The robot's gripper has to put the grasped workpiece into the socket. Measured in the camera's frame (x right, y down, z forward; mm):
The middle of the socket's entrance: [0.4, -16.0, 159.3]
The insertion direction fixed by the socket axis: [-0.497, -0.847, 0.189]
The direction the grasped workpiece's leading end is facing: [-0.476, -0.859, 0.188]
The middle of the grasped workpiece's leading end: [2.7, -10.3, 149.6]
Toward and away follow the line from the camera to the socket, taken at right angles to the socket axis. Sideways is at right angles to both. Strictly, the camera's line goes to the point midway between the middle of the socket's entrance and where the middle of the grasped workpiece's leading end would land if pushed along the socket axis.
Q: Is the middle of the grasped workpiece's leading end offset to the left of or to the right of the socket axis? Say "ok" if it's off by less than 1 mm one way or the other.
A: ok
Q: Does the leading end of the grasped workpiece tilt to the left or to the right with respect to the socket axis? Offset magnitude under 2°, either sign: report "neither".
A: neither
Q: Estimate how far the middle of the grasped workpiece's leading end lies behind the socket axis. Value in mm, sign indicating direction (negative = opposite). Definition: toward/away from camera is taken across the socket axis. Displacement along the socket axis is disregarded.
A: -8.4
